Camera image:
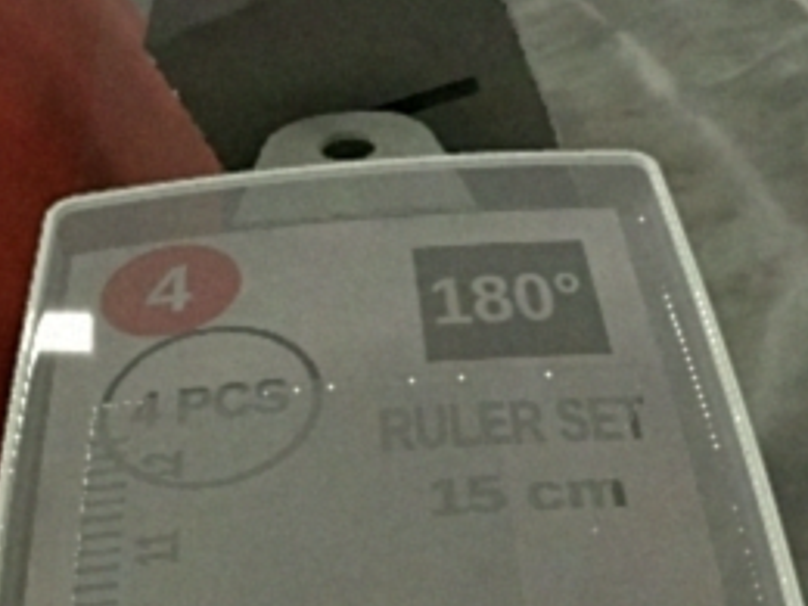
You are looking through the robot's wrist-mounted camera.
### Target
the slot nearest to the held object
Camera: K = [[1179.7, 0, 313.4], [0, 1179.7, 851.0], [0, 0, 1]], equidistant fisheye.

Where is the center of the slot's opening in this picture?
(379, 115)

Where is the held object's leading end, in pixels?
(346, 116)

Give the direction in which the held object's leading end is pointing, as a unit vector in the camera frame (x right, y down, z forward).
[-0.02, -0.93, 0.38]

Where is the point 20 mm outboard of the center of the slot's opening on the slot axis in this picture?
(387, 196)

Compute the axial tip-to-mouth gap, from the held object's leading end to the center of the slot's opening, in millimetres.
3.5 mm

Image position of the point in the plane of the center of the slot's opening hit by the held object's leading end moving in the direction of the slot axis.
(345, 104)

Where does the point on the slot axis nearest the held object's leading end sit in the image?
(380, 128)

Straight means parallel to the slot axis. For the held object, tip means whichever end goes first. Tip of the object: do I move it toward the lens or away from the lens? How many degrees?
Away from the lens, 2°

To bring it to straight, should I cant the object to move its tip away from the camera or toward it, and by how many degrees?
Tip away from the camera, 2°

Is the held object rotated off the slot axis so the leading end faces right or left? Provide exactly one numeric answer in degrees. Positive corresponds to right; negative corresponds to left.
0

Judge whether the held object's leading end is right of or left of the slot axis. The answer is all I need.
Left

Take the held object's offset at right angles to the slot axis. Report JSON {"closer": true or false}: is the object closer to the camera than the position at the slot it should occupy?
{"closer": true}

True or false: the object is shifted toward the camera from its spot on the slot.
True

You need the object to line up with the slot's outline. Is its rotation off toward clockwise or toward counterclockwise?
It's off toward clockwise.

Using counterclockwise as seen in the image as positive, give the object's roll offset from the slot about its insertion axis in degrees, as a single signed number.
-18

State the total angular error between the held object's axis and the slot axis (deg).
2°
